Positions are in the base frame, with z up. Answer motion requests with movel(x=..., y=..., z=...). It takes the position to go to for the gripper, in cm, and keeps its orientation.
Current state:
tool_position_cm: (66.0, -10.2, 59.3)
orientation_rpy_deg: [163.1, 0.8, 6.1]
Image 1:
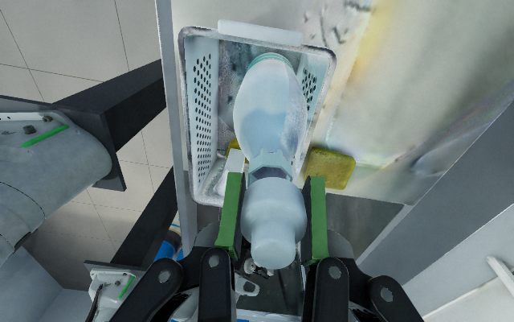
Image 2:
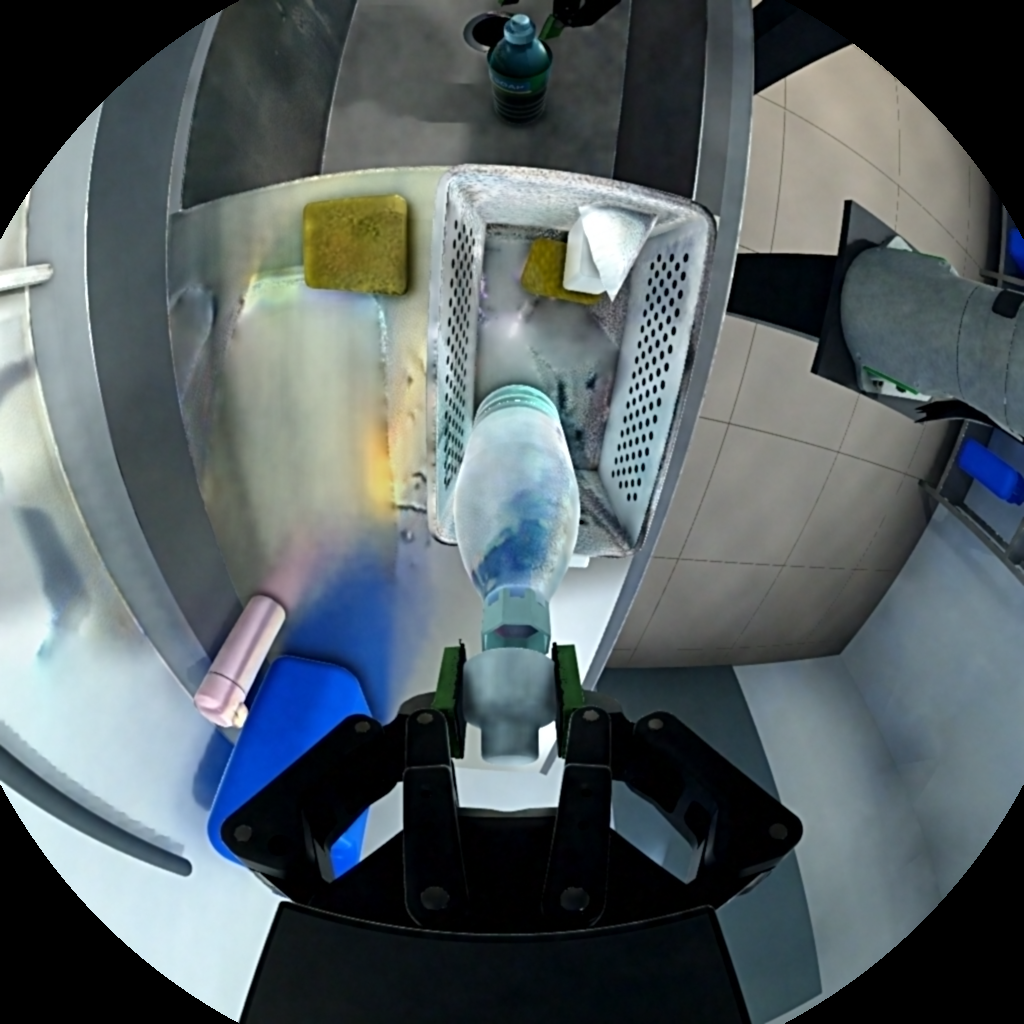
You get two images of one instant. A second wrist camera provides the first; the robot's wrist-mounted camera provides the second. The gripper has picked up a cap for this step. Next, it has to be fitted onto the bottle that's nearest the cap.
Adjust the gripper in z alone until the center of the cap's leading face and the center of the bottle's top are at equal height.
movel(x=66.0, y=-10.2, z=58.0)

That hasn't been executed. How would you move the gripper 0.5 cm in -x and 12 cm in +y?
movel(x=65.5, y=1.8, z=59.3)
